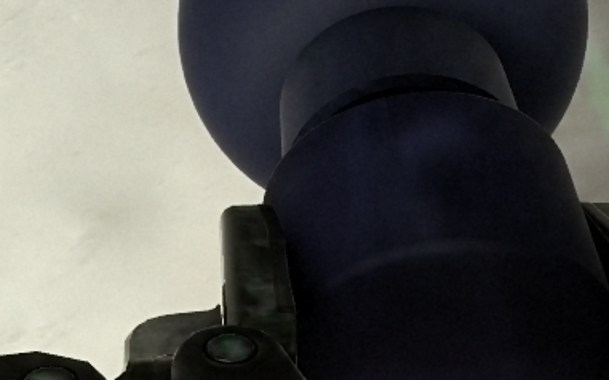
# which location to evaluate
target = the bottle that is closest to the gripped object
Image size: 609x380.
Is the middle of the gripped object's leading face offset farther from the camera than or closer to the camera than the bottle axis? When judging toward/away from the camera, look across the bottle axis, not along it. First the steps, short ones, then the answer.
Leading end at [412, 202], bottle at [407, 181]
Gap along the axis ≈ 8.4 mm
Pushed straight on, it lands at [406, 169]
Its miss has a component of 12.7 px closer to the camera
Scale that way ≈ 5.61 px/mm
Offset = 12.7 / 5.61 = 2.3 mm
So: Closer
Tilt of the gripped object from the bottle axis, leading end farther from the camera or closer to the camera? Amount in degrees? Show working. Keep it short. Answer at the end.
If it were straight, the gripped object would be seen about 36° from end-on
It's seen about 47° from end-on
Its tail end leans 47 - 36 = 11° farther from the camera, so its leading end points closer to the camera
So: Closer, 11°
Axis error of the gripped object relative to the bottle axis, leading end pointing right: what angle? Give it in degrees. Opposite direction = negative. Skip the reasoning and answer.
0
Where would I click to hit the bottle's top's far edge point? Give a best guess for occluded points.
[426, 277]
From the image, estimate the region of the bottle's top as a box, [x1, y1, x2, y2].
[282, 73, 534, 278]
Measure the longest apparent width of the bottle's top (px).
253 px
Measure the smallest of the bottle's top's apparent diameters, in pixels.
203 px
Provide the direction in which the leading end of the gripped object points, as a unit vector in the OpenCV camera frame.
[0.00, -0.67, 0.74]
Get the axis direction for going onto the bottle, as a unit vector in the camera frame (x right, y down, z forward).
[0.06, -0.53, 0.85]
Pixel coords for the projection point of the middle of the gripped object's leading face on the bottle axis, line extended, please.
[414, 215]
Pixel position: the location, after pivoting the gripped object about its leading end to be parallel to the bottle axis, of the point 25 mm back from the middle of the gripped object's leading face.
[436, 320]
